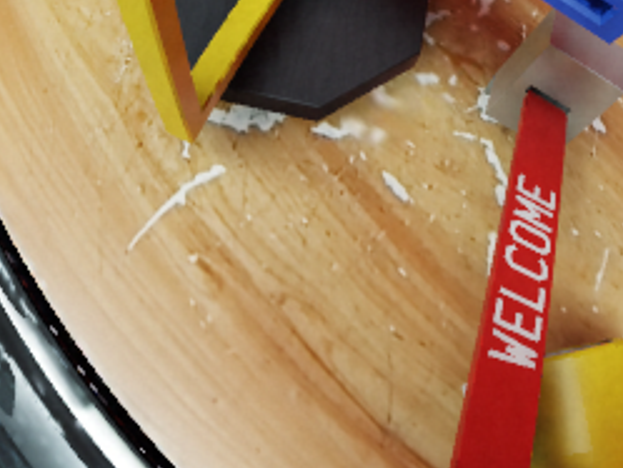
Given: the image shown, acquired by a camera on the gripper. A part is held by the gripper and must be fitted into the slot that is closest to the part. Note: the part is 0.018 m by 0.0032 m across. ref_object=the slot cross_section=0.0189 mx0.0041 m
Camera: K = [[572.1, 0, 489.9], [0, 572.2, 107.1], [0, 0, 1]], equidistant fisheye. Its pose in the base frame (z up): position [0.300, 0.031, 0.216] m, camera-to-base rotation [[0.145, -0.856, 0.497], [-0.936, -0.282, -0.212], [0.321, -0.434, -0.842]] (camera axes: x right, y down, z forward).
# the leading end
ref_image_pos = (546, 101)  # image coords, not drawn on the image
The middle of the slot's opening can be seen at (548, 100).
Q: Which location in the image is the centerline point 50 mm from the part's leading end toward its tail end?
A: (533, 196)

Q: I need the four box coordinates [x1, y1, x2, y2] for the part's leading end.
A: [526, 88, 566, 115]

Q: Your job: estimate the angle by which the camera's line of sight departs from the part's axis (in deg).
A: 36°

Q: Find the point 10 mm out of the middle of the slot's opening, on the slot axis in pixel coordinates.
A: (545, 119)

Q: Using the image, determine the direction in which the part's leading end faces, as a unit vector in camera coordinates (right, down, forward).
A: [0.15, -0.58, 0.80]

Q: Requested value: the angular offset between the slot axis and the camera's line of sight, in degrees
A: 42°

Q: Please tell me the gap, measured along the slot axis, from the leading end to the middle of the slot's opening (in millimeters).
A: 1 mm

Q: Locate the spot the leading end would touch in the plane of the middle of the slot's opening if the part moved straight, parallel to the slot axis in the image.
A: (546, 100)

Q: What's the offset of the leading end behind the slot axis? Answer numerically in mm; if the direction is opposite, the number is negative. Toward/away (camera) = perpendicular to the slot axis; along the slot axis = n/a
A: 0

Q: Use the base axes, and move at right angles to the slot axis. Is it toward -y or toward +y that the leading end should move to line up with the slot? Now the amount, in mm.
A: -y, 1 mm

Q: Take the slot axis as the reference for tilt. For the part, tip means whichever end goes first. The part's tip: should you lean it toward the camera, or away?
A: toward

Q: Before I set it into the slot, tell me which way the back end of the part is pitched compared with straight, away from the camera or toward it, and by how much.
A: Toward the camera by 7°

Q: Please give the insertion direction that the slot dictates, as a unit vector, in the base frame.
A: [0.96, -0.14, -0.25]

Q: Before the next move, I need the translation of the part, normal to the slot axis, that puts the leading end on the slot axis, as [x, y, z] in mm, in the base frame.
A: [0.0, -0.6, 0.3]

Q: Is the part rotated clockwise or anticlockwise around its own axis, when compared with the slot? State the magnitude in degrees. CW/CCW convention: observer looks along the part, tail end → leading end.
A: Anticlockwise, 1°

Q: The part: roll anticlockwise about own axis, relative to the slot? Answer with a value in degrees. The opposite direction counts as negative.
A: 1
